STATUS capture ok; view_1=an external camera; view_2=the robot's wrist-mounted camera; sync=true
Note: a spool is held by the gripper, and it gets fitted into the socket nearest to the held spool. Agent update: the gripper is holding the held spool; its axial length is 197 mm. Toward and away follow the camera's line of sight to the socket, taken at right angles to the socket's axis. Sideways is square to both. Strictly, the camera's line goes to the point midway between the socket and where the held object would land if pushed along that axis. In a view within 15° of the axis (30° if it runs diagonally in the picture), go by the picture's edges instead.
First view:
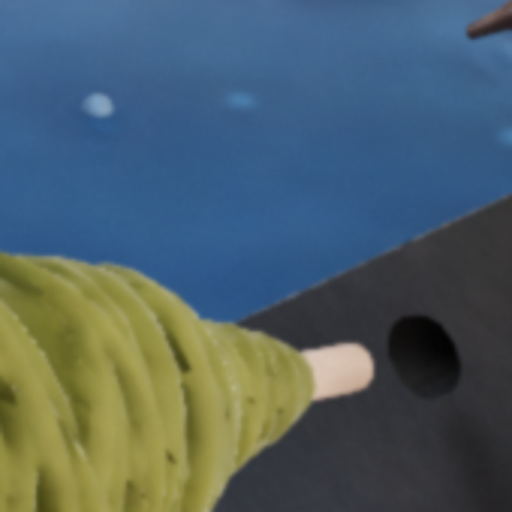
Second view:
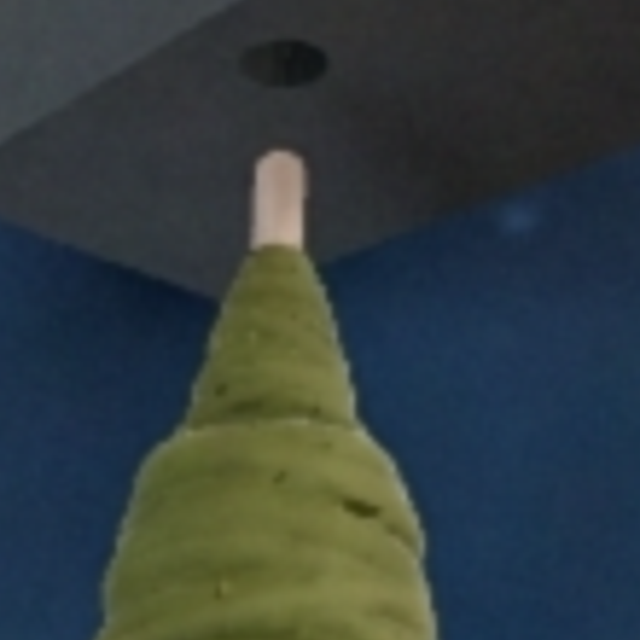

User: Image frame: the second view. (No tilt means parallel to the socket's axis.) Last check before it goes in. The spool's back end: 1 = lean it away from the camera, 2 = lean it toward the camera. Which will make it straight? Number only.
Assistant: 1
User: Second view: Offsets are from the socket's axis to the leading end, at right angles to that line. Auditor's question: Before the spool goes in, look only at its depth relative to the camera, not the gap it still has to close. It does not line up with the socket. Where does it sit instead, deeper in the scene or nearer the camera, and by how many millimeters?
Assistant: Nearer the camera, 3.0 mm
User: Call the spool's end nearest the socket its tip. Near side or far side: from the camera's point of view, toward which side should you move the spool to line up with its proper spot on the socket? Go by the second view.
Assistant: Far side
